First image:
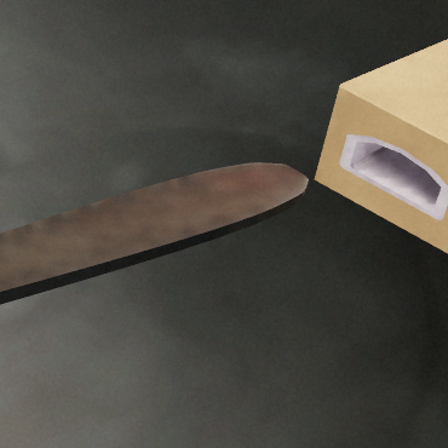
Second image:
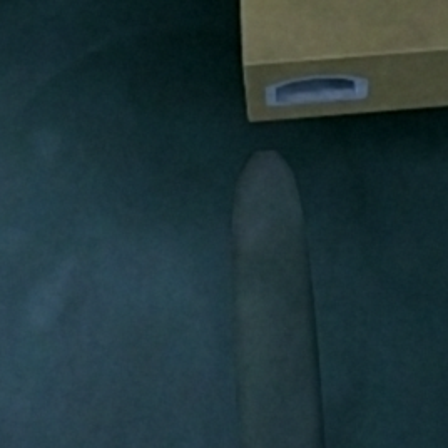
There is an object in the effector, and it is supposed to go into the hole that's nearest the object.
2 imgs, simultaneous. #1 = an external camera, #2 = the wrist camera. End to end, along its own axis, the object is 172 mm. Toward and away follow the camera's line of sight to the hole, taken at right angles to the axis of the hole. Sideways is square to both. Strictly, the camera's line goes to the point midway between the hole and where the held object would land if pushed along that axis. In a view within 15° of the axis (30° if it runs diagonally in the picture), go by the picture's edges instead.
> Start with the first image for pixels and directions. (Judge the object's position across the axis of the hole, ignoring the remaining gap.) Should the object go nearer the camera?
Yes
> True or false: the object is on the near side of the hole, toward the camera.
False
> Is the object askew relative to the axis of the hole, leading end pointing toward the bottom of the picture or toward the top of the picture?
down
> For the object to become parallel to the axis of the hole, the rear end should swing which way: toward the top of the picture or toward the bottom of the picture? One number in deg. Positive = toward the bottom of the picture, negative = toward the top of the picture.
+6
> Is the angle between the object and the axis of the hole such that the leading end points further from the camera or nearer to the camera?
further
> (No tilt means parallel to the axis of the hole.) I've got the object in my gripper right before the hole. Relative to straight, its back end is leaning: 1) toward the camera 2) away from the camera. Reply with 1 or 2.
1
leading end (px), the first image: (293, 175)
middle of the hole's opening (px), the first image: (396, 171)
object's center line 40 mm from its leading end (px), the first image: (74, 240)
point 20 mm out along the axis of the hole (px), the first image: (316, 220)
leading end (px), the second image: (263, 154)
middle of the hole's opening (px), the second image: (316, 89)
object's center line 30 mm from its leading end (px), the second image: (275, 359)
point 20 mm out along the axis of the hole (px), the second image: (333, 200)
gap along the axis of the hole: 10 mm
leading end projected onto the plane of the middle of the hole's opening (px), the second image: (260, 101)
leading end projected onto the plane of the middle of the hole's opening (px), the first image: (335, 153)
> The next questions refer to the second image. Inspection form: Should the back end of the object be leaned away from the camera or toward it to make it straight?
The back end should be leaned 10° away from the camera.
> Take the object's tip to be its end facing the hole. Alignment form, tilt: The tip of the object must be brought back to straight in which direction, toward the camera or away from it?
The tip must be brought back 10° toward the camera.
